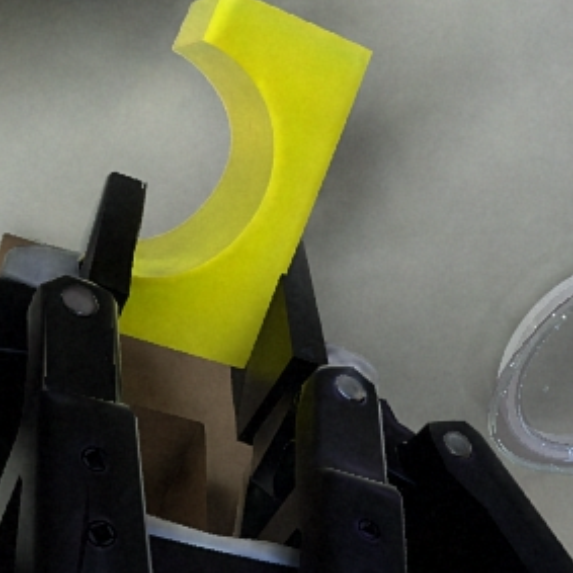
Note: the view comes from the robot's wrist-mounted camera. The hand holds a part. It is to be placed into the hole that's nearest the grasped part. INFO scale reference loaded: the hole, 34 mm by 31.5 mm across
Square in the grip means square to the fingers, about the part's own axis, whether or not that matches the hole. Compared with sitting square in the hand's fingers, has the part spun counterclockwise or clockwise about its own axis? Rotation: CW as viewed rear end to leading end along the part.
counterclockwise
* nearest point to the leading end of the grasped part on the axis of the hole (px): (176, 370)
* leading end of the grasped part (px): (163, 326)
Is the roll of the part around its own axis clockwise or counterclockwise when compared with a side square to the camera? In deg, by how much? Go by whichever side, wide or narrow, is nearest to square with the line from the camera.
14° counterclockwise
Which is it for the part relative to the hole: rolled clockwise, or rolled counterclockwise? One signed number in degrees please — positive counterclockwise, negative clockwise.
0
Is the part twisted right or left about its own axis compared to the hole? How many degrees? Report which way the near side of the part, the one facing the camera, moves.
0°
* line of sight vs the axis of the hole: 51°
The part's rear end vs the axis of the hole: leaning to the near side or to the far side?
far side
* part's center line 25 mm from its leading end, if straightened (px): (212, 214)
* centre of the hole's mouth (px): (135, 458)
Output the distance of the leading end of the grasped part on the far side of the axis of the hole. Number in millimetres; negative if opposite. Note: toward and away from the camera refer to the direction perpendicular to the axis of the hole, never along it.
12.9
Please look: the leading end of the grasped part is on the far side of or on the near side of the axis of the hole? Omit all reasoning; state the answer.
far side
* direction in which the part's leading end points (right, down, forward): [-0.37, 0.93, 0.08]
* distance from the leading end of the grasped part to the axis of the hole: 14.0 mm
